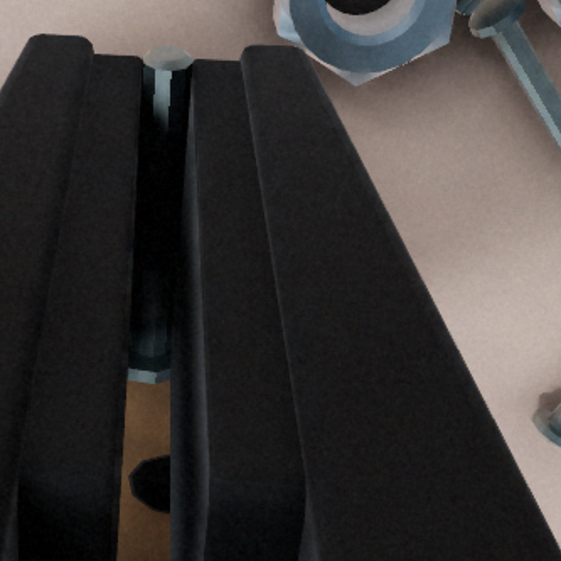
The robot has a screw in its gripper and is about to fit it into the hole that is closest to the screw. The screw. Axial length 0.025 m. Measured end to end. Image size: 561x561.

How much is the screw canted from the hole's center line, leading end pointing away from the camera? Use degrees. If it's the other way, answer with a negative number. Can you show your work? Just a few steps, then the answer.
If it were straight, the screw would be seen about 57° from end-on
It's seen about 49° from end-on
Its back end leans 57 - 49 = 8° towards the camera, so its leading end points away from the camera
Answer: 8
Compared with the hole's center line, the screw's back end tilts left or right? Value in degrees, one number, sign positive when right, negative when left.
-1
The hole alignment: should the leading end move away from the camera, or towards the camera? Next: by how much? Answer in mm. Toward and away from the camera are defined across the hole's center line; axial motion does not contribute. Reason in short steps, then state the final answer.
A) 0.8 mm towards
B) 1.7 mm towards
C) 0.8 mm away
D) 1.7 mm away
Leading end at (148, 369), hole at (175, 484)
Gap along the axis ≈ 11.7 mm
Pushed straight in, it lands at (136, 493)
Its miss has a component of 14.0 px towards the camera
Scale that way ≈ 8.14 px/mm
Offset = 14.0 / 8.14 = 1.7 mm
Answer: D
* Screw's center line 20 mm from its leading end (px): (163, 125)
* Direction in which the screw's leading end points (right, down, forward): [-0.03, 0.77, 0.63]
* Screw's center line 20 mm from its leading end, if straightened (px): (173, 107)
